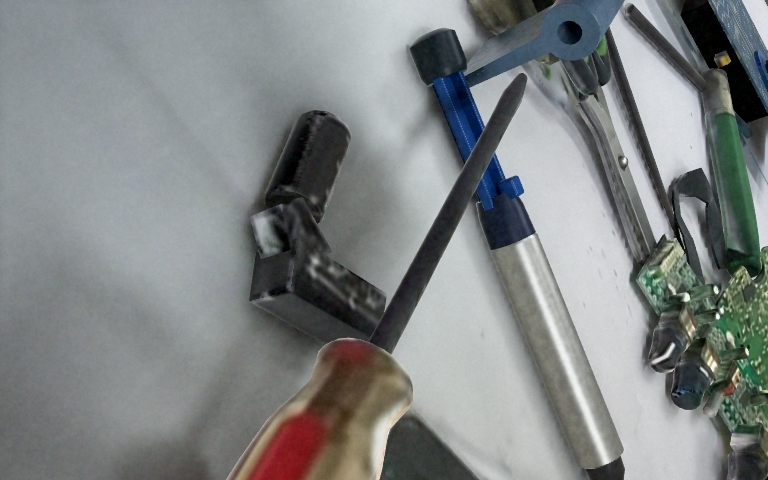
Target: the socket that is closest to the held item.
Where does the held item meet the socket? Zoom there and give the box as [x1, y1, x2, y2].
[490, 0, 630, 140]
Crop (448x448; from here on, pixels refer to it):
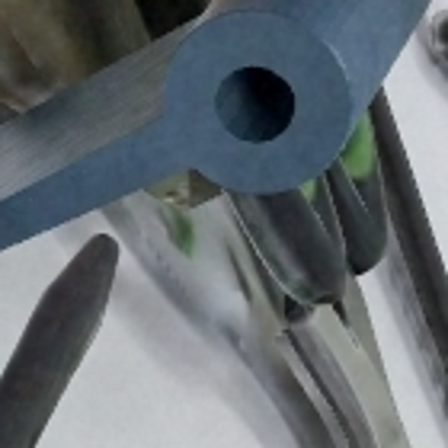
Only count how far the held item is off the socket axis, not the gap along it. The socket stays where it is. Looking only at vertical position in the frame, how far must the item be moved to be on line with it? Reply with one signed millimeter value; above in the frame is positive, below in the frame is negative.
+8.3 mm
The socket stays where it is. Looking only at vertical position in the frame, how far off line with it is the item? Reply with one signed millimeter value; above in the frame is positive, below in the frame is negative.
-8.3 mm
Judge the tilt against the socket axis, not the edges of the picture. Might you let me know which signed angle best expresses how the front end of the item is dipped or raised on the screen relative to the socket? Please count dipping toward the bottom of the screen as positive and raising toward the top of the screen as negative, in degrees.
-4°
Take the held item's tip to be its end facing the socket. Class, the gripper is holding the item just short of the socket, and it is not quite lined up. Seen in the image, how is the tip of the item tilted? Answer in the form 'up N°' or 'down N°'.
up 4°
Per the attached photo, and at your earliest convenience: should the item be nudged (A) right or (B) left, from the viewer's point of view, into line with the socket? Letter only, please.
A
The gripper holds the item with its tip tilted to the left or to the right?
The tip is tilted to the left.
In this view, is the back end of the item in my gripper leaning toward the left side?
No
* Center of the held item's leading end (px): x=104, y=247
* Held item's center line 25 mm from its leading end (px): x=29, y=380
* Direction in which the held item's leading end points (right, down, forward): [0.39, -0.63, 0.67]
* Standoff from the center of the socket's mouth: 20.6 mm
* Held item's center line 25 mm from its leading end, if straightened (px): x=22, y=361
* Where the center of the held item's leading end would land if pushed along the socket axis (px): x=164, y=164
